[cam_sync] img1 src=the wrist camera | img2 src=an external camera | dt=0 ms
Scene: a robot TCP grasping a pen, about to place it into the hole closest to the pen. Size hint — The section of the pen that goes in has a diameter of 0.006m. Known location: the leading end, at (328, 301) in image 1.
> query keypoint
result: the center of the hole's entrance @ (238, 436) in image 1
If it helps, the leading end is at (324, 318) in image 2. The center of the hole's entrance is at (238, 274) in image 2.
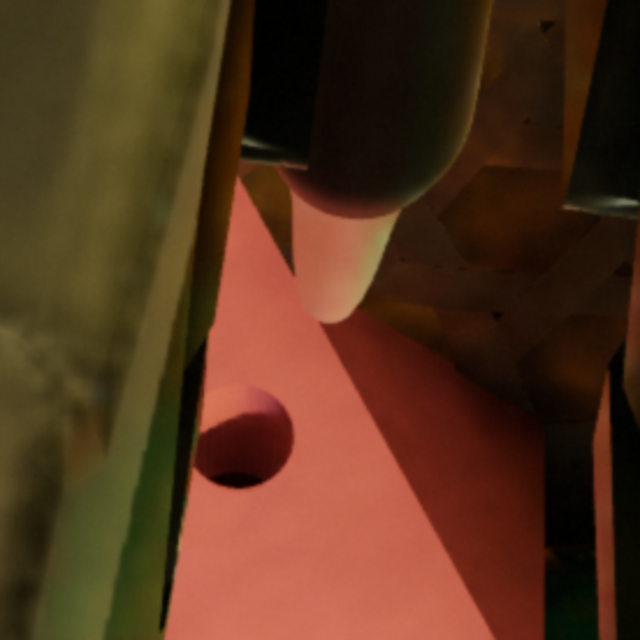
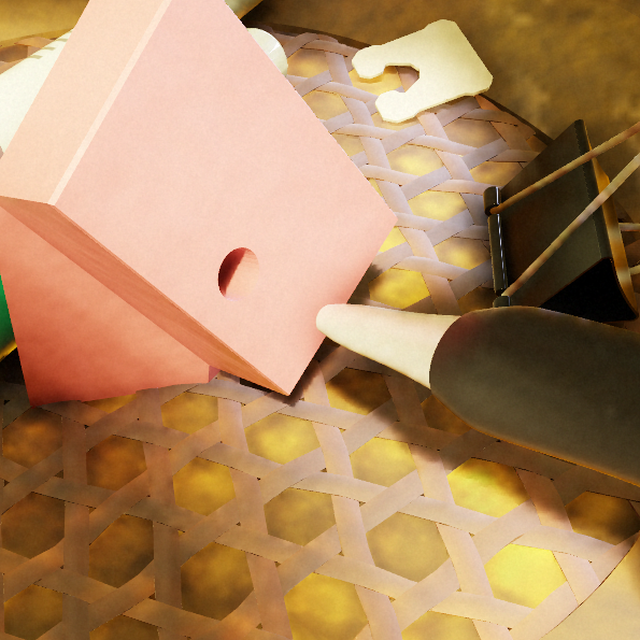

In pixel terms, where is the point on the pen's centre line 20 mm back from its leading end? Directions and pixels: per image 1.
(360, 117)
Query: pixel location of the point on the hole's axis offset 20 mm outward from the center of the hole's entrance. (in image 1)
(247, 283)
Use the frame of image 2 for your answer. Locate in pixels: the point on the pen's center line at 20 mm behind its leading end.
(490, 366)
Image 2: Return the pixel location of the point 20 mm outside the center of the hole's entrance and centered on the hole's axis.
(358, 302)
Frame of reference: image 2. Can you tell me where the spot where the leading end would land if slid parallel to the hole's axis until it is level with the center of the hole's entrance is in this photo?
(210, 288)
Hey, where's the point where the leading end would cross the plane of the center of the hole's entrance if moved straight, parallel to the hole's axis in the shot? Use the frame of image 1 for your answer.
(312, 450)
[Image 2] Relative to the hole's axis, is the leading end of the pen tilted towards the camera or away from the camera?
away
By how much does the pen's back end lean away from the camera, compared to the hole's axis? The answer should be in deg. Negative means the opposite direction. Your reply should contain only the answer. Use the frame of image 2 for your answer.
-2
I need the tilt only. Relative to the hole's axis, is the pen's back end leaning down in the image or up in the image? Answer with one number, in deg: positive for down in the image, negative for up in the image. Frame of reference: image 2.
1
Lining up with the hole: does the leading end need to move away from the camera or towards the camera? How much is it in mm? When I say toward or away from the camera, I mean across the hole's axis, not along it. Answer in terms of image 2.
4 mm away
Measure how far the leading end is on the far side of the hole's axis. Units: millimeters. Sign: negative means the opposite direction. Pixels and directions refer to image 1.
-1
